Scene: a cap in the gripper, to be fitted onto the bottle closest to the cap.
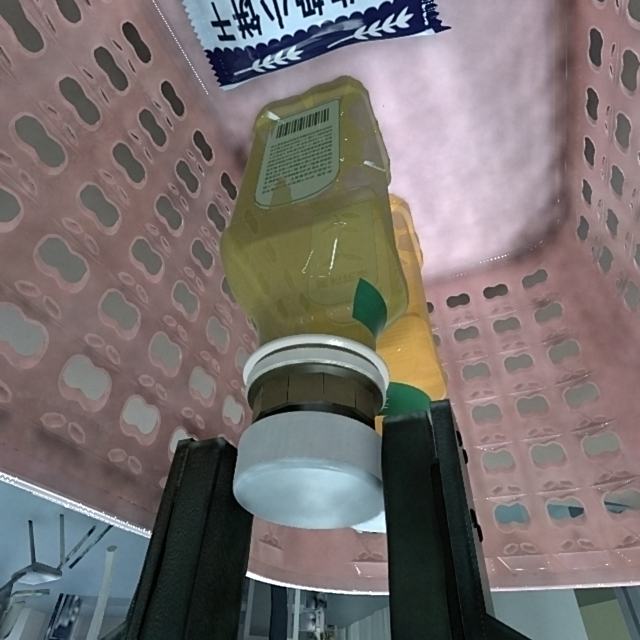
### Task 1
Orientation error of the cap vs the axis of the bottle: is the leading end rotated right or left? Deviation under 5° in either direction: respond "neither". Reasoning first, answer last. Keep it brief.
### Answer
Leading end at (313, 452)
10 mm back along its center line: (310, 489)
If it were straight, that would be at (312, 491)
The difference has a component of 1.2 px left
At about 4.07 px/mm, that's 1.2 / 4.07 = 0.3 mm
Its rear end leans asin(0.3 / 10) = 2° that way, so its leading end points right
Answer: neither

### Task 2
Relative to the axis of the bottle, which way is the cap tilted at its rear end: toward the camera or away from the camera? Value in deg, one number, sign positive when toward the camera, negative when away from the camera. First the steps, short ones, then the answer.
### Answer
If it were straight, the cap would be seen about 66° from end-on
It's seen about 62° from end-on
Its rear end leans 66 - 62 = 4° toward the camera, so its leading end points away from the camera
Answer: +4

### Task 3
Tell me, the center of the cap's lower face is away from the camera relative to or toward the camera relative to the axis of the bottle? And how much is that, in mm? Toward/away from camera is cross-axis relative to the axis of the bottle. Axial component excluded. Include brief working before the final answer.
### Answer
Leading end at (313, 452), bottle at (314, 432)
Gap along the axis ≈ 4.9 mm
Pushed straight on, it lands at (314, 434)
Its miss has a component of 2.8 px away from the camera
Scale that way ≈ 1.68 px/mm
Offset = 2.8 / 1.68 = 1.7 mm
Answer: away, 1.7 mm

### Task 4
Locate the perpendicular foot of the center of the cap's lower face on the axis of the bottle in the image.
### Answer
(313, 449)

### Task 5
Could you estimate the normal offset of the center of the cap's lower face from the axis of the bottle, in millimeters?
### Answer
1.7 mm
